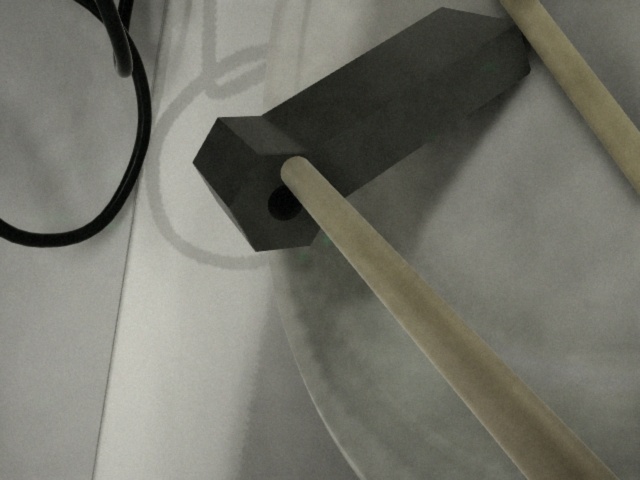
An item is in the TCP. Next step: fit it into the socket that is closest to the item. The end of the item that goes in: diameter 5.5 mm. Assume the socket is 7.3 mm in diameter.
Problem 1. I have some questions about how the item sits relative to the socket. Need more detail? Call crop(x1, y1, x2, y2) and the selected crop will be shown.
crop(140, 60, 390, 310)
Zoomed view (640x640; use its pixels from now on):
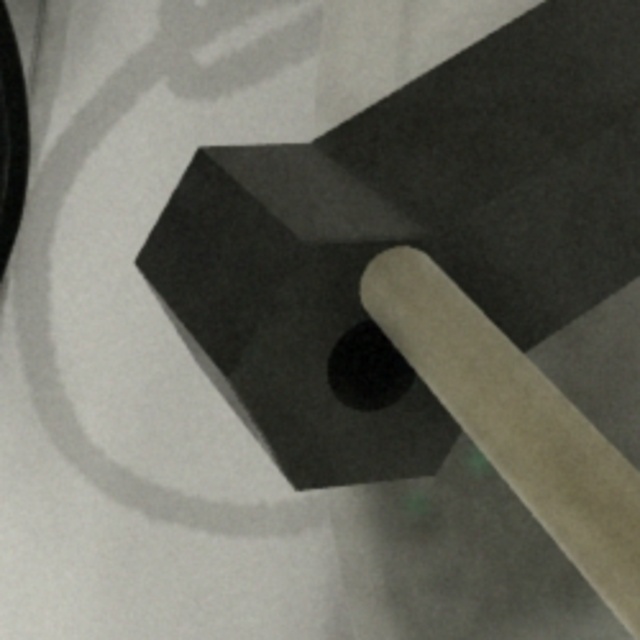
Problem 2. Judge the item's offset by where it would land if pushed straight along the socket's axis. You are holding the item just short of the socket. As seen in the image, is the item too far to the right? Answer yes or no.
No
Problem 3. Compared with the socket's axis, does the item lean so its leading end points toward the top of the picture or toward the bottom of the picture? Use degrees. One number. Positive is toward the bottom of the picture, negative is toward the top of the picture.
-1
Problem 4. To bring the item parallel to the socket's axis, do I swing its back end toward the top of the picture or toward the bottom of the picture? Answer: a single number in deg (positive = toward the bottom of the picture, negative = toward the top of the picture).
-1
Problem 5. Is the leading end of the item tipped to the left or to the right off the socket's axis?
right
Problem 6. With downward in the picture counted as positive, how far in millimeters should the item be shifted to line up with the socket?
+10 mm
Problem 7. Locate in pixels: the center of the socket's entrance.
[373, 365]
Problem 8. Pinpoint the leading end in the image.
[397, 283]
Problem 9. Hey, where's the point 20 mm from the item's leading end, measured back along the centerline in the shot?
[500, 400]
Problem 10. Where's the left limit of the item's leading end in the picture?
[357, 287]
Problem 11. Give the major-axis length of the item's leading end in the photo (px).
82
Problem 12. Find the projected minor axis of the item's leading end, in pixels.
73
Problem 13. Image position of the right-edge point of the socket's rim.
[419, 358]
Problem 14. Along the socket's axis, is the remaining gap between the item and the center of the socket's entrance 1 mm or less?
no
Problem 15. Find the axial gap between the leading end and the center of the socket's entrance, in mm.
10
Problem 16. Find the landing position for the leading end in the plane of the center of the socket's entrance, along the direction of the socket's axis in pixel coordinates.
[347, 241]
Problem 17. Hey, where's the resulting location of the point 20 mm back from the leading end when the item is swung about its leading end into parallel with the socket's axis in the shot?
[521, 389]
